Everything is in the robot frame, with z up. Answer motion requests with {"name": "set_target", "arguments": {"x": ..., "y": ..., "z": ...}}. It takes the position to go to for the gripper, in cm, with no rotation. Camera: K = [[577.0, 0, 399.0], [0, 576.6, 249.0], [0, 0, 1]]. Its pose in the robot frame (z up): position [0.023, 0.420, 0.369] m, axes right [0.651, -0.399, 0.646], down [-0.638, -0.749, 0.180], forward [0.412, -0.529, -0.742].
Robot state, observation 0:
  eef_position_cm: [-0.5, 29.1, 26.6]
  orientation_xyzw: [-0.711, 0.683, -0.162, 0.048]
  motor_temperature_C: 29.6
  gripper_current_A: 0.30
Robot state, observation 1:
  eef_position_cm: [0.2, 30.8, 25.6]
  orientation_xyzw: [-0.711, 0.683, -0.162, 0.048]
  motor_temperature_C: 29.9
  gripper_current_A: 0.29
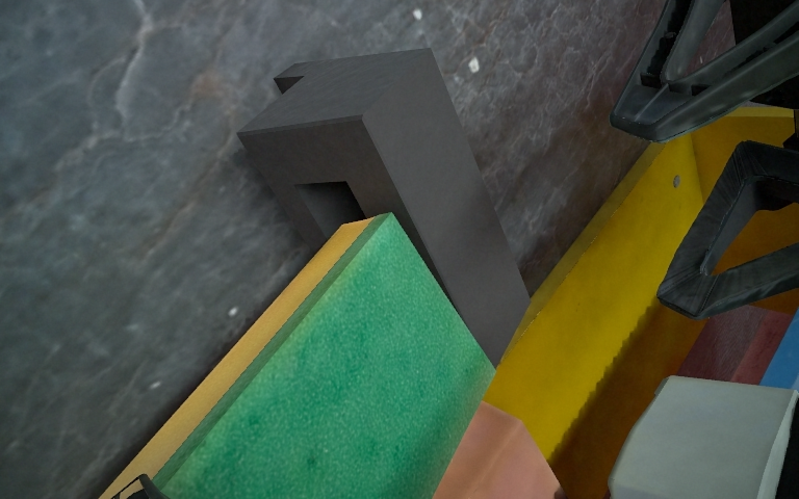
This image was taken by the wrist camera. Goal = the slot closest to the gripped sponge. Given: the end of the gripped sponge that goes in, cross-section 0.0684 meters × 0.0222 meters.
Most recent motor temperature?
29.9 C
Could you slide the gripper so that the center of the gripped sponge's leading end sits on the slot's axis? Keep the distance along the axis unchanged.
{"name": "set_target", "arguments": {"x": -0.2, "y": 31.8, "z": 23.5}}
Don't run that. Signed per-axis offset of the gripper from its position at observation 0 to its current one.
[0.7, 1.7, -1.0]
